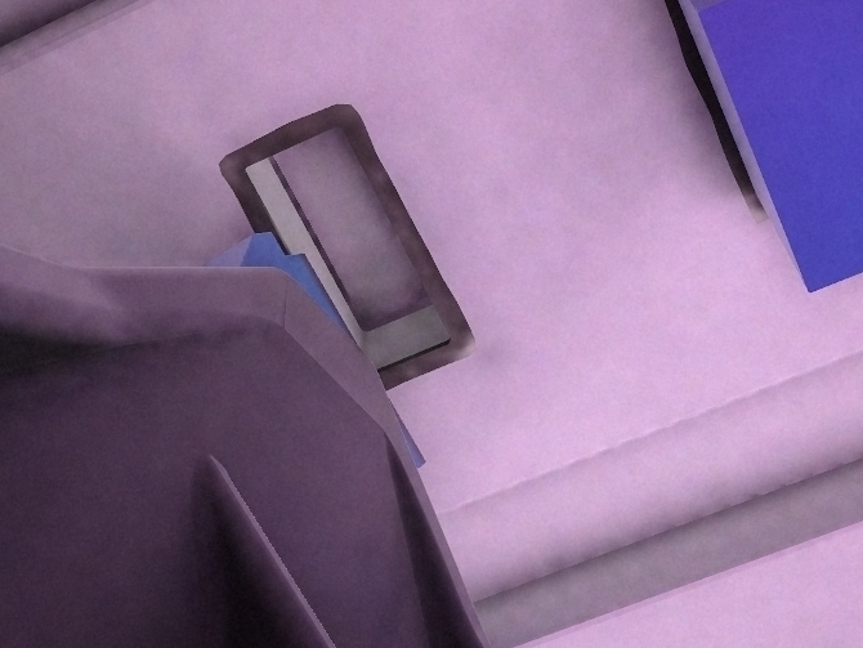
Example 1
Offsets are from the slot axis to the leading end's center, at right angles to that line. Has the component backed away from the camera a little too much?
Yes
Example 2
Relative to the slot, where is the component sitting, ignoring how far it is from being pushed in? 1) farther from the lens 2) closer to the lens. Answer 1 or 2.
1
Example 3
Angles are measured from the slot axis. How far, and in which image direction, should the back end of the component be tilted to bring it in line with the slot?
17° to the right
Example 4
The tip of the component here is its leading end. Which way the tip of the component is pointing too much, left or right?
It points too much to the right.
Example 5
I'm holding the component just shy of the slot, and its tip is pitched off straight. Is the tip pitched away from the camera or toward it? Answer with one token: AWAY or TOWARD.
AWAY
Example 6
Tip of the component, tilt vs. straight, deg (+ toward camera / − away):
-19°
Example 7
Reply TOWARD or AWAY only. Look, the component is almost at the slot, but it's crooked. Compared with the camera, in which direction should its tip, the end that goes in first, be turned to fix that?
TOWARD
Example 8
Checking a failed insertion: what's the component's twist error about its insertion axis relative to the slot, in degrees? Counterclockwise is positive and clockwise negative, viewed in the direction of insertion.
9°
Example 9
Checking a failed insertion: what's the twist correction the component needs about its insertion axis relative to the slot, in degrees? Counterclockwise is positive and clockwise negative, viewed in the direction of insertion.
-9°
